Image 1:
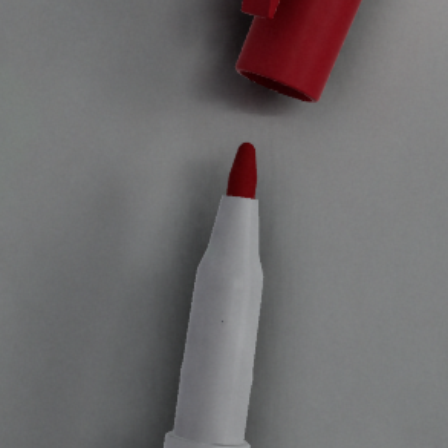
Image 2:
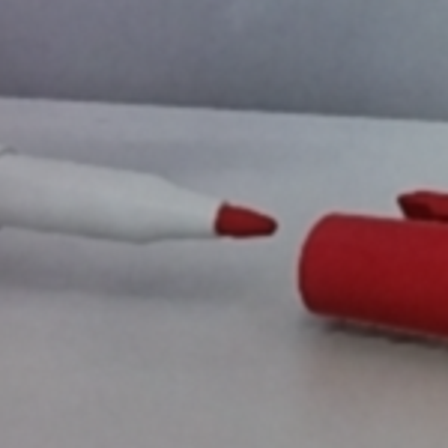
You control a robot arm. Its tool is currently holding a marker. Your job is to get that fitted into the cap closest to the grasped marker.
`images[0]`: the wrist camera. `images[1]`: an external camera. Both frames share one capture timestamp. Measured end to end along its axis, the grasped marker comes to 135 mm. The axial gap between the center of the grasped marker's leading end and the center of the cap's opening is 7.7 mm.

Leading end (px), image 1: [247, 142]
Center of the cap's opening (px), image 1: [276, 86]
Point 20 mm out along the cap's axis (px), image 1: [213, 240]
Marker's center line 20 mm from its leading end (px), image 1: [225, 310]
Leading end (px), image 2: [276, 227]
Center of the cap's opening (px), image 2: [326, 263]
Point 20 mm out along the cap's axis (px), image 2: [183, 244]
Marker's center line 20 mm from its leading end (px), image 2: [116, 205]
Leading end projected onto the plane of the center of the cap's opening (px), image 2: [333, 234]
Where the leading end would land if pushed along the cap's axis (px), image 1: [272, 81]
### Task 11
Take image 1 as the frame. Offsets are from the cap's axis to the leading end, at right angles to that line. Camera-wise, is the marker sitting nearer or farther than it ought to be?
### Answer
nearer
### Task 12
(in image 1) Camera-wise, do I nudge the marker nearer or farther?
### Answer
farther
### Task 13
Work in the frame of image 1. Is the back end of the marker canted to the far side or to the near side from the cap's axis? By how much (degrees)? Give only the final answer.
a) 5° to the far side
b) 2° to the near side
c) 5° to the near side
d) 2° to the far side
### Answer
b
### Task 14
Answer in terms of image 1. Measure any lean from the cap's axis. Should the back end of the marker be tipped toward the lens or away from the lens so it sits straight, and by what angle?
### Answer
Away from the lens, 2°
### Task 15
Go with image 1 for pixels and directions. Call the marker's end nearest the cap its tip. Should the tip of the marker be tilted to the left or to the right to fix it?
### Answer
The tip should be tilted to the right.
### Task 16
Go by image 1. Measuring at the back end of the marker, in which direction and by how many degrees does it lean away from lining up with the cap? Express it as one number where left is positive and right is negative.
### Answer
-14°
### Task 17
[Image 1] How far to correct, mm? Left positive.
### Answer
-0.6 mm
